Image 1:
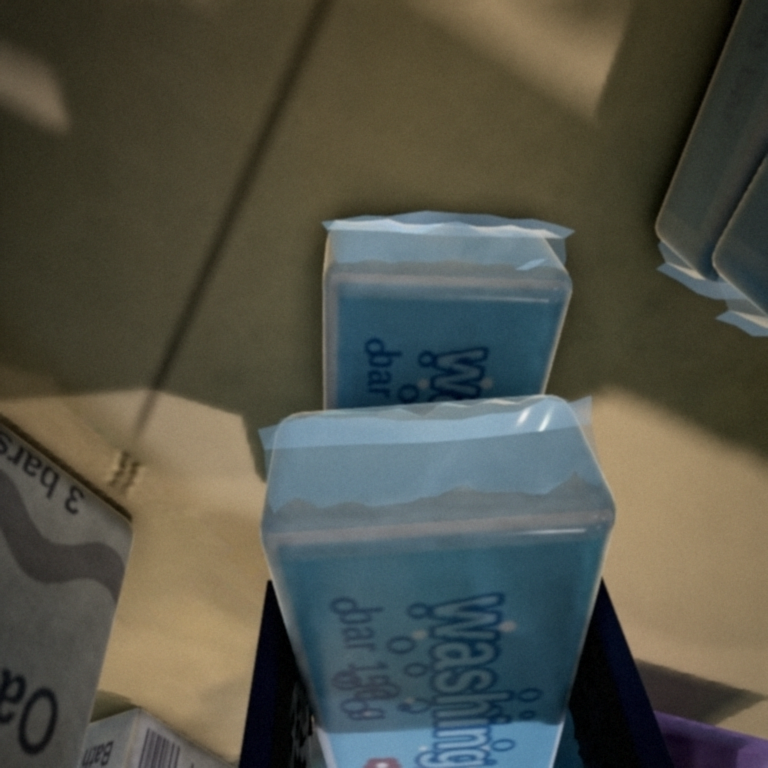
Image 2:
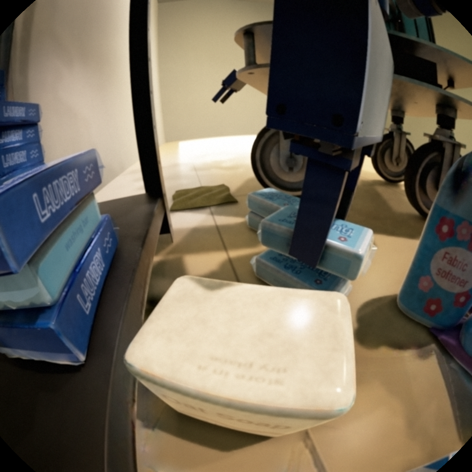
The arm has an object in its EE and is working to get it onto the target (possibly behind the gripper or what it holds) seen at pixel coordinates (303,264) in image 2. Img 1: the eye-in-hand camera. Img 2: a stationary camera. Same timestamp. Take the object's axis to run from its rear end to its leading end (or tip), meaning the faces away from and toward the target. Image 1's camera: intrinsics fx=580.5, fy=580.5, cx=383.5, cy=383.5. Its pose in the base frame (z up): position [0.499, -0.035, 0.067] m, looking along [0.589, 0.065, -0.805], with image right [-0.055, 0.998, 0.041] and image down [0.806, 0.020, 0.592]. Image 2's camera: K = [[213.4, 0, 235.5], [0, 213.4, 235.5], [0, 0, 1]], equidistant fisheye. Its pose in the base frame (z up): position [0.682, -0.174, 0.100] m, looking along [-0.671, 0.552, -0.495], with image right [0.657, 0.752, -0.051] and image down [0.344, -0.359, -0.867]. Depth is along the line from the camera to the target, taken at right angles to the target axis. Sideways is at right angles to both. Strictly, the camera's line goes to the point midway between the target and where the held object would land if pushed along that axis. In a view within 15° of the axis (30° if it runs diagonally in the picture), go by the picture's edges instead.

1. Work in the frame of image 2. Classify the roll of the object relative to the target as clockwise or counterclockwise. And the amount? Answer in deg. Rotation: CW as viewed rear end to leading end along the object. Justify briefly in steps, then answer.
Across its leading end, its midline runs from [274, 236] to [360, 267]
Matched to the target, that would run from [277, 234] to [358, 271]
So it's rolled about 7° counterclockwise
Answer: Counterclockwise, 7 degrees

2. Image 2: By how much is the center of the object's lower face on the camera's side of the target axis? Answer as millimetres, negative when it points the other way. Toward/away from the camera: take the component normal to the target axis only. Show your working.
Image 2: leading end at [314, 250], target at [303, 264]
Image 1: leading end at [427, 566], target at [429, 457]
Let g be the gap along the axis, d the offset away from image 2's camera, and s the offset to the right in image 2
s ≈ 9.4 mm
In image 2 it looks 14.3 mm out along the axis: 0.8 g + 0.59 d - 0.02 s = 14.3
In image 1 it looks -4.0 mm across the axis (right is positive): 0.97 d + 0.26 s = -4.0
Solving: g = 23.0 mm, d = -6.6 mm
Answer: 6.6

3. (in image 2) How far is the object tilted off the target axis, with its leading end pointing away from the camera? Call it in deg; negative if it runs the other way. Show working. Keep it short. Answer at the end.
Leading end at [314, 250]
10 mm back along its center line: [316, 241]
If it were straight, that would be at [316, 241]
The difference has a component of 0.0 px towards the camera
At about 0.54 px/mm, that's 0.0 / 0.54 = 0.0 mm
Its rear end leans asin(0.0 / 10) = 0° that way
Answer: 0
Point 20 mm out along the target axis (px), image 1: [438, 522]
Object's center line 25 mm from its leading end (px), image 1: [440, 679]
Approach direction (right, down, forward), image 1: [-0.04, -0.59, 0.81]
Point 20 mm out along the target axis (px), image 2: [305, 248]
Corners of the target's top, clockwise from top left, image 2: [255, 256], [282, 239], [351, 272], [330, 298]
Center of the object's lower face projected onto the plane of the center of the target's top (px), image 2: [311, 269]
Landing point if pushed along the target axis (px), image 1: [418, 490]

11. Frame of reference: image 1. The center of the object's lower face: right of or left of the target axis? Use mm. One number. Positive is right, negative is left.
-3.8
